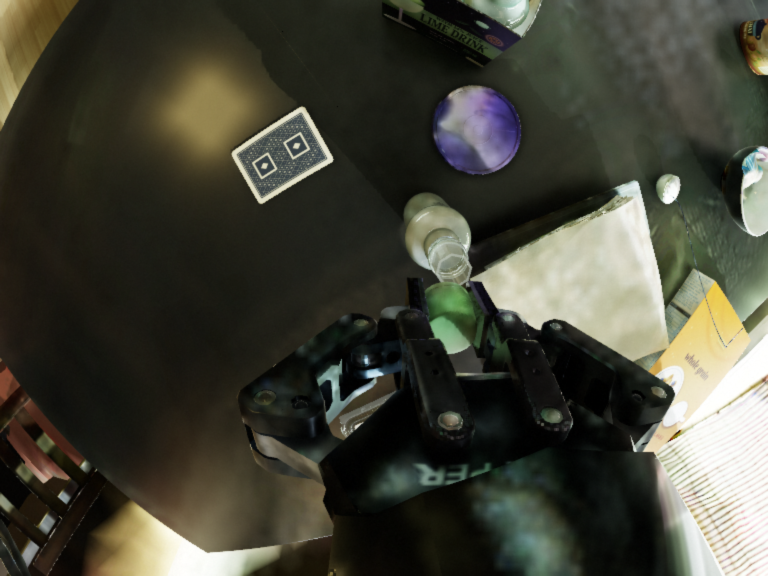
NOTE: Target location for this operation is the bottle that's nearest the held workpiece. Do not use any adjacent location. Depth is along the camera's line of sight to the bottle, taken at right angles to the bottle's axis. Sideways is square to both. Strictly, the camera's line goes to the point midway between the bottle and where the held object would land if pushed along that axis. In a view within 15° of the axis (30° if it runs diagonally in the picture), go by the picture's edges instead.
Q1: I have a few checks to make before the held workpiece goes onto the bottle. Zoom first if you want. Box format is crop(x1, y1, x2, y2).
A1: crop(350, 240, 490, 380)
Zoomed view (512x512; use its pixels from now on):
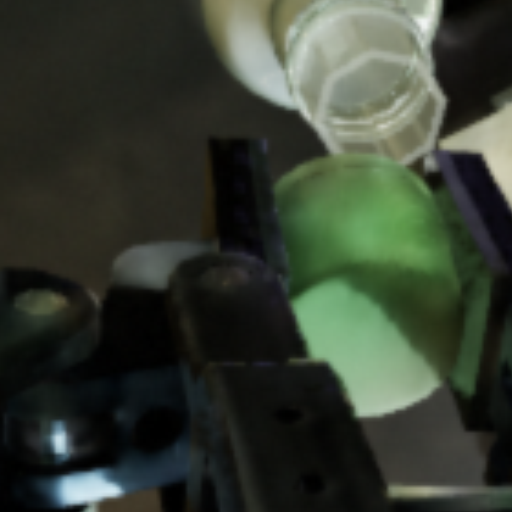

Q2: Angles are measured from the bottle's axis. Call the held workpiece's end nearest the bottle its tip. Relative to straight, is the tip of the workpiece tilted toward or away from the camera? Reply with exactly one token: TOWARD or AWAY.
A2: TOWARD

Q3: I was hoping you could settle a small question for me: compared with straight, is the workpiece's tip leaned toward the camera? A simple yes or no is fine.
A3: Yes

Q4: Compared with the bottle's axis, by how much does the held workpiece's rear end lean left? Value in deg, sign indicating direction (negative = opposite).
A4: 5

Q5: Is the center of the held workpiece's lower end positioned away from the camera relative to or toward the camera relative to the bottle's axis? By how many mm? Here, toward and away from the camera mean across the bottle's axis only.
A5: Away, 2 mm

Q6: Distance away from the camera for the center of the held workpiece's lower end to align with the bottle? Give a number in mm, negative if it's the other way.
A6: -2

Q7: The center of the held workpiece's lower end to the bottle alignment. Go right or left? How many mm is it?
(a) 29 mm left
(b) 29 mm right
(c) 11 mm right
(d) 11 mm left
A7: c

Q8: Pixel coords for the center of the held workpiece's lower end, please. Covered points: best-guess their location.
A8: [345, 230]

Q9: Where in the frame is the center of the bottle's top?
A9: [380, 113]

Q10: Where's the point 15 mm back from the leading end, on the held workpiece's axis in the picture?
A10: [359, 304]

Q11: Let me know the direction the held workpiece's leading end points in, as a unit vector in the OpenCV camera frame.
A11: [0.03, -0.56, 0.83]

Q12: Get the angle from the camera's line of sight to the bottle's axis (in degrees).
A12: 23°

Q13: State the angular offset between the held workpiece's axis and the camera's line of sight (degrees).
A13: 37°

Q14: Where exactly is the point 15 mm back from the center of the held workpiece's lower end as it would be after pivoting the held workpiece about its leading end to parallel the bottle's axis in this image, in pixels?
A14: [362, 284]

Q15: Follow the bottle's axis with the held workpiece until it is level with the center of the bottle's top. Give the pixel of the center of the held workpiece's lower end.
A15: [318, 148]
